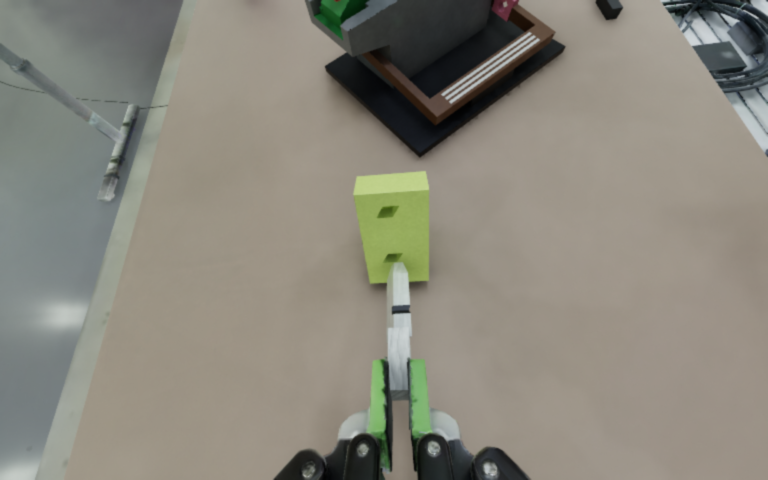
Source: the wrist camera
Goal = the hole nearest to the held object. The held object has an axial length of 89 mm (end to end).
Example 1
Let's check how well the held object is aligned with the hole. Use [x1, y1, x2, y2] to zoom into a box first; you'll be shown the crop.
[360, 250, 460, 350]
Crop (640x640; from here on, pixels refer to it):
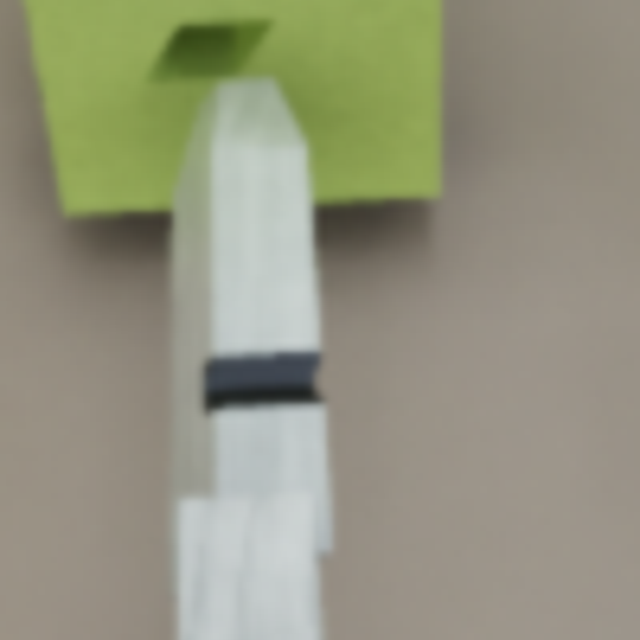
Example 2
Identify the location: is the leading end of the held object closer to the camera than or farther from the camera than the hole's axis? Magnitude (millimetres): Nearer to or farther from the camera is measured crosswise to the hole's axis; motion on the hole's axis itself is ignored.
Farther, 1.0 mm
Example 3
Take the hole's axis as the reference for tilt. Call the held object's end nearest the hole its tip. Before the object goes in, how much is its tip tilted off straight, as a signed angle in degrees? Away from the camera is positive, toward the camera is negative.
-3°
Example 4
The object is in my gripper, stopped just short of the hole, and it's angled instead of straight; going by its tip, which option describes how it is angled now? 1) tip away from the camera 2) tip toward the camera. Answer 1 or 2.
2
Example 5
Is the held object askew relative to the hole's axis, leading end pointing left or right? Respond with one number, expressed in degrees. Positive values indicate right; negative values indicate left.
0
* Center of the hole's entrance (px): (207, 51)
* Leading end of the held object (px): (236, 91)
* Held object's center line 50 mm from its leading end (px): (247, 487)
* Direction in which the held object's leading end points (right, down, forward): [0.01, -0.68, 0.74]
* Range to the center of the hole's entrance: 21.4 cm
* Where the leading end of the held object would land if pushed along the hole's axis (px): (236, 57)
